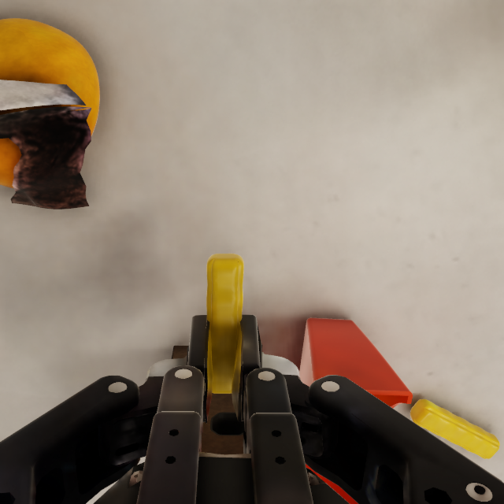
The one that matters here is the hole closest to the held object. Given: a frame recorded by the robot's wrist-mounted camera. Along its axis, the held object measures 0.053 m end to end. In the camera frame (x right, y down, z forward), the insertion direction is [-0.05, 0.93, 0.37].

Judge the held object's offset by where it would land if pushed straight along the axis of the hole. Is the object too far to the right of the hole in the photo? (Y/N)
N
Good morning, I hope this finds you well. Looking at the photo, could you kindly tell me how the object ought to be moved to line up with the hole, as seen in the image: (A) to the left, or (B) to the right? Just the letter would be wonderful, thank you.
B
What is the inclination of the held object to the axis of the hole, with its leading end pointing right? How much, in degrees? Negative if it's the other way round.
+0.9
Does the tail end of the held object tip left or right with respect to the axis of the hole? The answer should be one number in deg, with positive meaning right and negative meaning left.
-0.9
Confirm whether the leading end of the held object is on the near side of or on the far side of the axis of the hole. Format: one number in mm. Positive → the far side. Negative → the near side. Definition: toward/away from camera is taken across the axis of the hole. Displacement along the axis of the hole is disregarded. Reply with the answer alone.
+0.3
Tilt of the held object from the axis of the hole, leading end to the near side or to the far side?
near side
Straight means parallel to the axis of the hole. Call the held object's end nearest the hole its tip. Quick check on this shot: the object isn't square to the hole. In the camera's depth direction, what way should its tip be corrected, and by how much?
Away from the camera, 5.7°
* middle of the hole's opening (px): (229, 423)
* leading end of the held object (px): (222, 388)
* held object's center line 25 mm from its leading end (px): (223, 328)
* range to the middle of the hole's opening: 22.4 cm
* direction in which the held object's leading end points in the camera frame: [-0.03, 0.96, 0.28]
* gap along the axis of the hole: 16.4 mm
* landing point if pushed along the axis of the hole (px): (221, 422)
